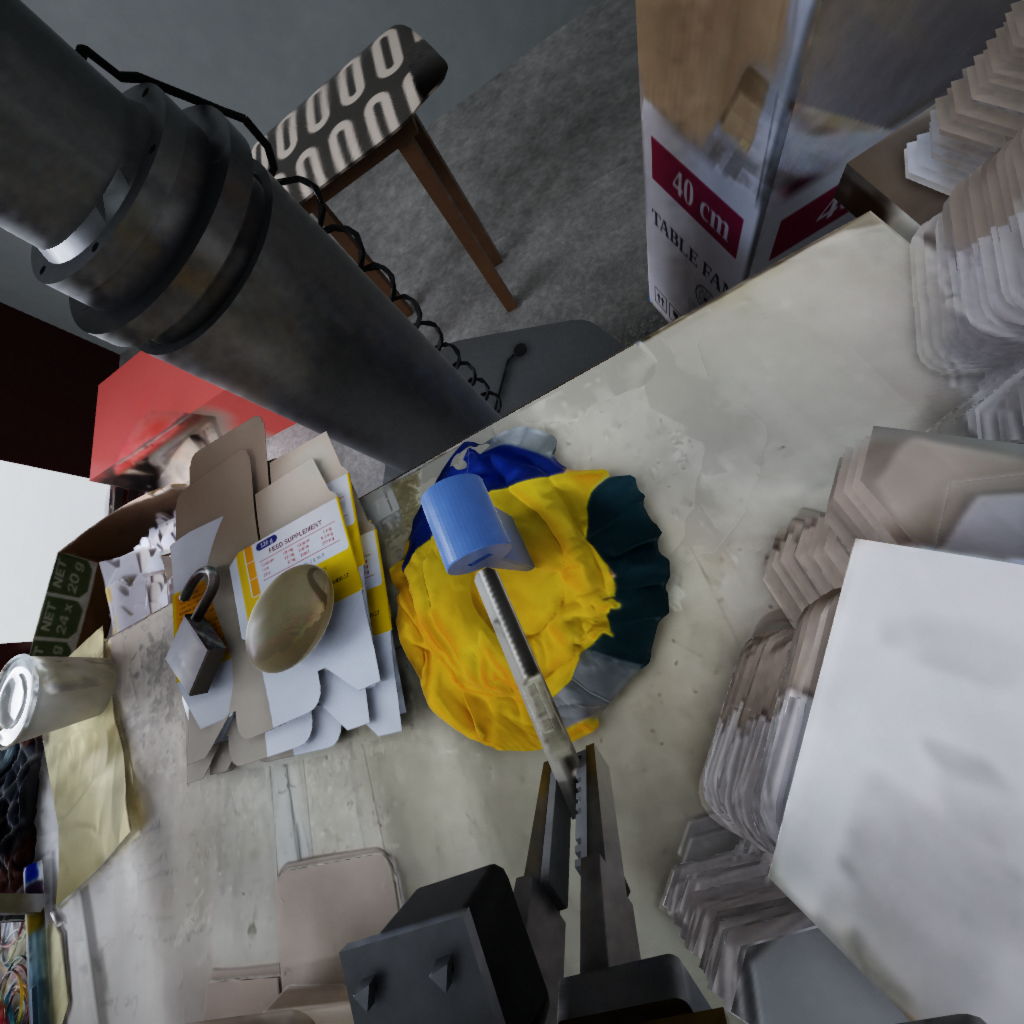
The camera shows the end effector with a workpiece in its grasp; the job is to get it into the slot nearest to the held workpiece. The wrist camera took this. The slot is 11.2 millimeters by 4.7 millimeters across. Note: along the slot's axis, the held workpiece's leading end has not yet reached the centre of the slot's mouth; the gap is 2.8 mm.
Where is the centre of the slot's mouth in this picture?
[480, 559]

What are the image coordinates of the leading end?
[483, 570]

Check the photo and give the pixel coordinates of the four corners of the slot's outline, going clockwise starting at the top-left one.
[466, 565], [488, 553], [493, 554], [472, 566]

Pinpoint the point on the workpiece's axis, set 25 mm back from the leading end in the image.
[505, 623]

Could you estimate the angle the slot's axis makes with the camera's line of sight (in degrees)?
74

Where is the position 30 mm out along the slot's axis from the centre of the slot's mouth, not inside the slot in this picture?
[507, 626]

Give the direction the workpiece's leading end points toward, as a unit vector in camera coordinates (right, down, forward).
[-0.41, -0.85, 0.33]

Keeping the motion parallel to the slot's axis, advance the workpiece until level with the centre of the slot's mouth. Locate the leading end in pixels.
[481, 564]

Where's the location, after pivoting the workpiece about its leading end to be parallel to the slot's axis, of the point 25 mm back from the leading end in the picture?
[505, 623]

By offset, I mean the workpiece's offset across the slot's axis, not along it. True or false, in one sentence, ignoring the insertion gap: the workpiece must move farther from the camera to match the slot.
False, it must not move farther from the camera.

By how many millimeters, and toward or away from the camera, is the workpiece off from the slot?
7.5 mm away from the camera.

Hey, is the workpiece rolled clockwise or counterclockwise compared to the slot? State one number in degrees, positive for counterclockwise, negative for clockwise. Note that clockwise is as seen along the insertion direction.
1

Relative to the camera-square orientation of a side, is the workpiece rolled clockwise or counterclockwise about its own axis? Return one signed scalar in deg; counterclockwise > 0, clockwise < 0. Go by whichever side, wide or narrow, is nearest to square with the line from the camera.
23
